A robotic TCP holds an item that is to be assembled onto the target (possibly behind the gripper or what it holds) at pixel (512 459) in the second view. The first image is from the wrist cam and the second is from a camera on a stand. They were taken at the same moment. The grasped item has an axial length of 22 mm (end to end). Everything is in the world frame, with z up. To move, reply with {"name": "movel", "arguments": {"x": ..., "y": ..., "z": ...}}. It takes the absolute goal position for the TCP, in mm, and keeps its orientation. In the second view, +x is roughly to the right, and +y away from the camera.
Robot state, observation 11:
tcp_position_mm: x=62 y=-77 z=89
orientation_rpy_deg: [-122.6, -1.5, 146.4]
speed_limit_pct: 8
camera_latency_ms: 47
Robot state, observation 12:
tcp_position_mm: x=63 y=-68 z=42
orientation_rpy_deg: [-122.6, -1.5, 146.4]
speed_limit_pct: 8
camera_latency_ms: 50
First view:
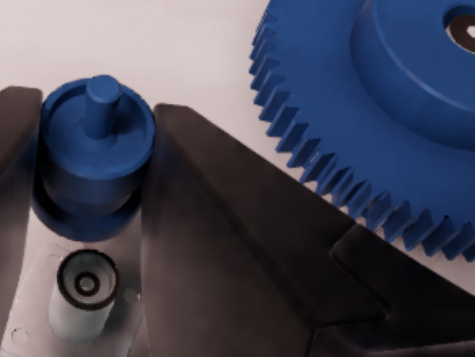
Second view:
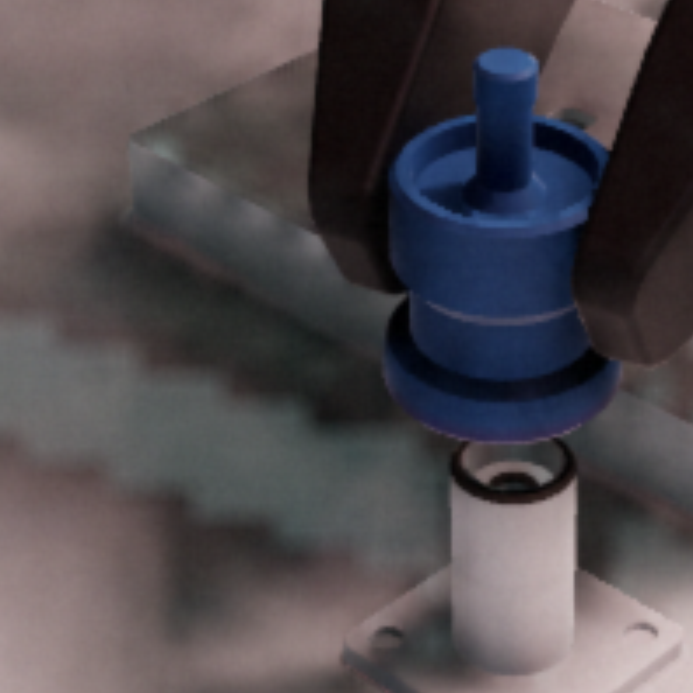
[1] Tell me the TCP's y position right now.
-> -68

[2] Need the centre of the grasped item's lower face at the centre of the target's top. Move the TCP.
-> {"name": "movel", "arguments": {"x": 65, "y": -61, "z": 31}}

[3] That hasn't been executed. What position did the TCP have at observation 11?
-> x=62 y=-77 z=89

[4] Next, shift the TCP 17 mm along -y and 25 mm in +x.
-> {"name": "movel", "arguments": {"x": 88, "y": -85, "z": 42}}

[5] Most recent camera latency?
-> 50 ms
